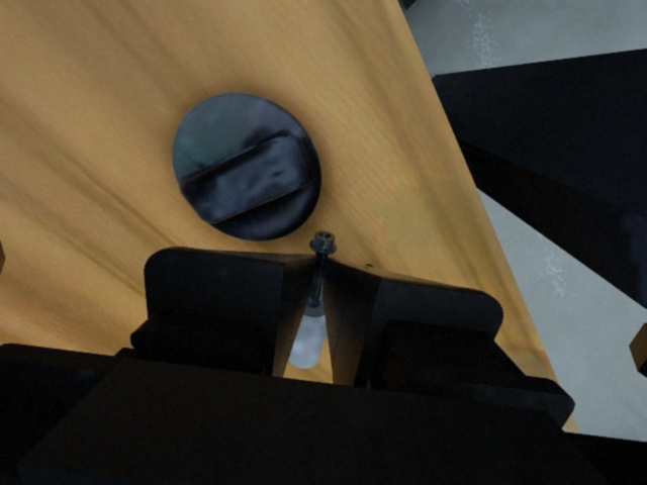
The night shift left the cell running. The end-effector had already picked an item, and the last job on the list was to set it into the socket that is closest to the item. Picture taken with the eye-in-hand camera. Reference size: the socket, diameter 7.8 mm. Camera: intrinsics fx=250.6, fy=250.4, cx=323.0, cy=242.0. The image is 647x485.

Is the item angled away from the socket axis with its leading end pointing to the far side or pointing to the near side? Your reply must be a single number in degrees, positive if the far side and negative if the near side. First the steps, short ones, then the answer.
Leading end at (314, 296)
30 mm back along its center line: (323, 247)
If it were straight, that would be at (323, 249)
The difference has a component of 2.2 px to the far side
At about 1.17 px/mm, that's 2.2 / 1.17 = 1.9 mm
Its tail end leans asin(1.9 / 30) = 4° that way, so its leading end points to the near side
Final answer: -4

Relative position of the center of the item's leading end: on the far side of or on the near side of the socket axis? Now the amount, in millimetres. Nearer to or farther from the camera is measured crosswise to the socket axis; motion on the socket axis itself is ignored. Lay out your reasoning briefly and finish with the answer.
Leading end at (314, 296), socket at (313, 302)
Gap along the axis ≈ 2.7 mm
Pushed straight in, it lands at (314, 299)
Its miss has a component of 2.6 px to the far side
Scale that way ≈ 1.37 px/mm
Offset = 2.6 / 1.37 = 1.9 mm
Final answer: Far side, 1.9 mm
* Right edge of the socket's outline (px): (320, 303)
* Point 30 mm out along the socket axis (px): (321, 256)
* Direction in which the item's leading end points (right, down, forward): [-0.15, 0.87, 0.47]
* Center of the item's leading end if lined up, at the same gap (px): (313, 298)
